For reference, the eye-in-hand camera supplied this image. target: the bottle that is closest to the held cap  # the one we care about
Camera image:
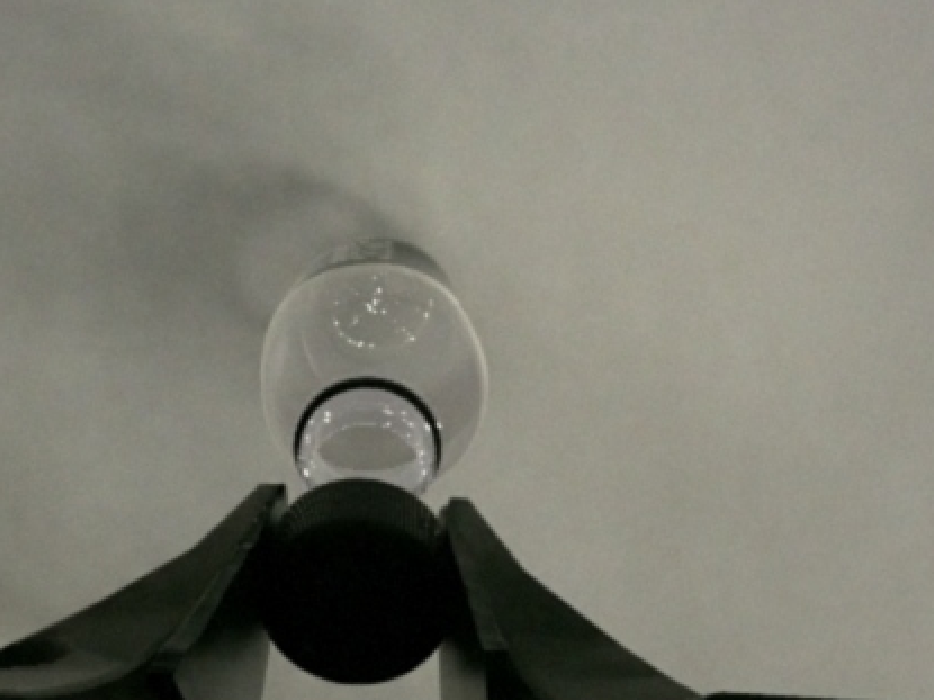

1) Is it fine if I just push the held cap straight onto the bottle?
Not yet. Shift the held cap 3.9 mm nearer to the camera. Then guide it straight on.
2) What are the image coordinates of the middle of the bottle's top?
[365, 479]
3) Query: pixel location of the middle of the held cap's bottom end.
[359, 558]
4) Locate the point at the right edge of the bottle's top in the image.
[430, 483]
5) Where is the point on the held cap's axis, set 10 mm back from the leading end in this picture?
[356, 593]
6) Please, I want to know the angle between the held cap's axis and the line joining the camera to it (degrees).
32
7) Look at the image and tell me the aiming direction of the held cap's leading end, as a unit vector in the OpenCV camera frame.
[0.03, -0.34, 0.94]
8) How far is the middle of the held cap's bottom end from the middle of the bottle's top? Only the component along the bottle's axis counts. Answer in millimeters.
22.6 mm
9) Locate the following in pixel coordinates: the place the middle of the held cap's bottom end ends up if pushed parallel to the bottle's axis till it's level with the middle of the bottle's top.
[363, 497]
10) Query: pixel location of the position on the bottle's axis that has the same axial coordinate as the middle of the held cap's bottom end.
[361, 537]
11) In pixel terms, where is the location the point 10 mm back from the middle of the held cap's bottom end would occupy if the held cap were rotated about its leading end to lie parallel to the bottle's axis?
[357, 592]
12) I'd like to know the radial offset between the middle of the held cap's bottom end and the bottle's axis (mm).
3.9
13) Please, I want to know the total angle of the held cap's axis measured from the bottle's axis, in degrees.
2
